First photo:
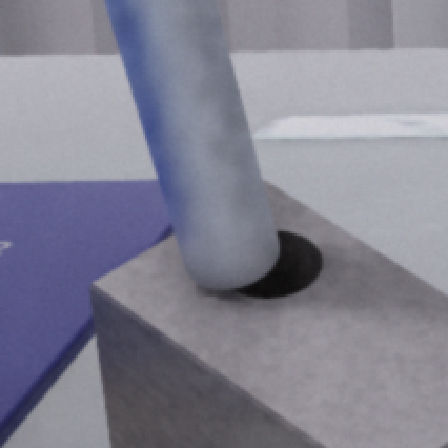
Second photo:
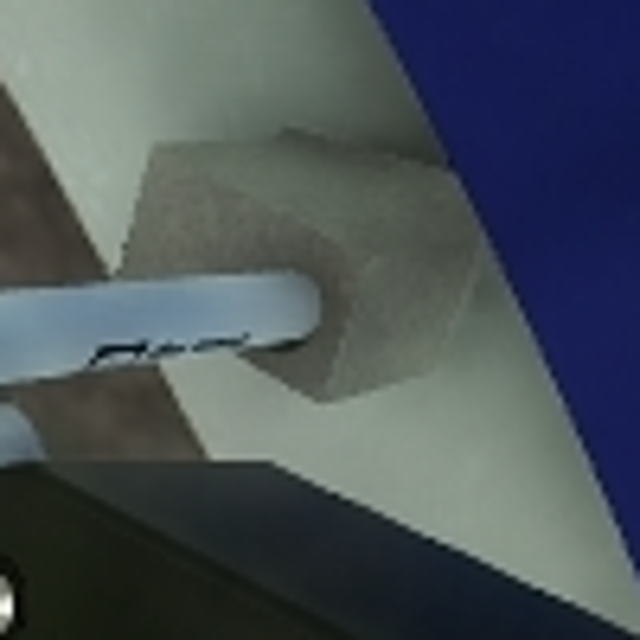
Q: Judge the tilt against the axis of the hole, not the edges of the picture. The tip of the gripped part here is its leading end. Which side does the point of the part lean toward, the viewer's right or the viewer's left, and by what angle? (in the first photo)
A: The viewer's right, 8°
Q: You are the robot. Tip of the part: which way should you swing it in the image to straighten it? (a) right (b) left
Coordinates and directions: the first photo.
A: b
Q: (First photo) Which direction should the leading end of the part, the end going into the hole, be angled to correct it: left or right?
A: left
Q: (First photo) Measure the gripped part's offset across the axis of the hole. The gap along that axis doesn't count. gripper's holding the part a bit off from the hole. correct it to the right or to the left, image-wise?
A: to the right
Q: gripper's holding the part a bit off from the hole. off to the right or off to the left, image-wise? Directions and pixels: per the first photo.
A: to the left
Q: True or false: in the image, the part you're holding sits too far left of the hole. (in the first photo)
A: True
